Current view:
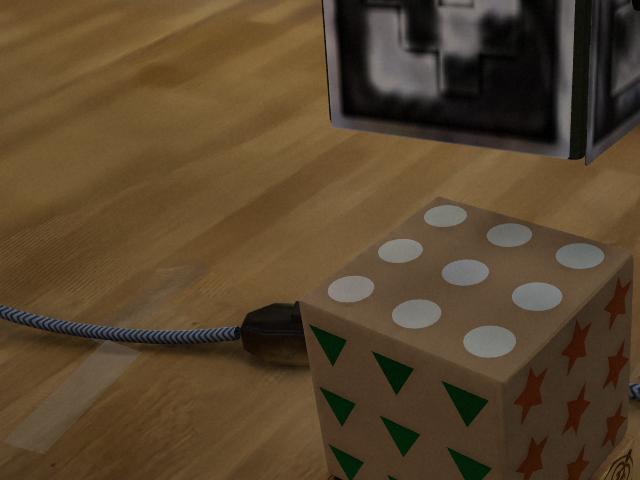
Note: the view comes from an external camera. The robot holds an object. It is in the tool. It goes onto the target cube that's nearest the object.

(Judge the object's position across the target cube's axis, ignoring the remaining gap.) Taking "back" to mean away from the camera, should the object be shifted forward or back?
forward
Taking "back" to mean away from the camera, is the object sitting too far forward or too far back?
too far back
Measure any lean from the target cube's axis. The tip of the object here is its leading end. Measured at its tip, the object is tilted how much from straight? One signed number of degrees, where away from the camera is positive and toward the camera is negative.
-7°
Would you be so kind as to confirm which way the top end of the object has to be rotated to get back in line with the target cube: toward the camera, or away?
Toward
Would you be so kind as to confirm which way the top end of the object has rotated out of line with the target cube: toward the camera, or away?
Away
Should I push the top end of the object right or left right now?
Left
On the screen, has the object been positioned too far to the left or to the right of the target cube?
It has been positioned too far to the right.
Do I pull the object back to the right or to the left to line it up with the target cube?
left
